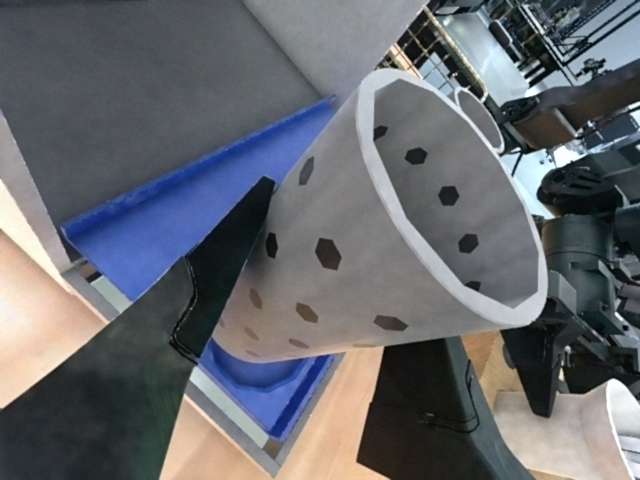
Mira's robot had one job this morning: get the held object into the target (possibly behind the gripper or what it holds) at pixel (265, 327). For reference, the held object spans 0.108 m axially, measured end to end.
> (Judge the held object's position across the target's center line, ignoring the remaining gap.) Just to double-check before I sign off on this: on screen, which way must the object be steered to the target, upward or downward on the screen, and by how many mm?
Downward, 14.3 mm

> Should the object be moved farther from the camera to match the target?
Yes

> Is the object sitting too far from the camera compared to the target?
No

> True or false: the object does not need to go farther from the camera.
False
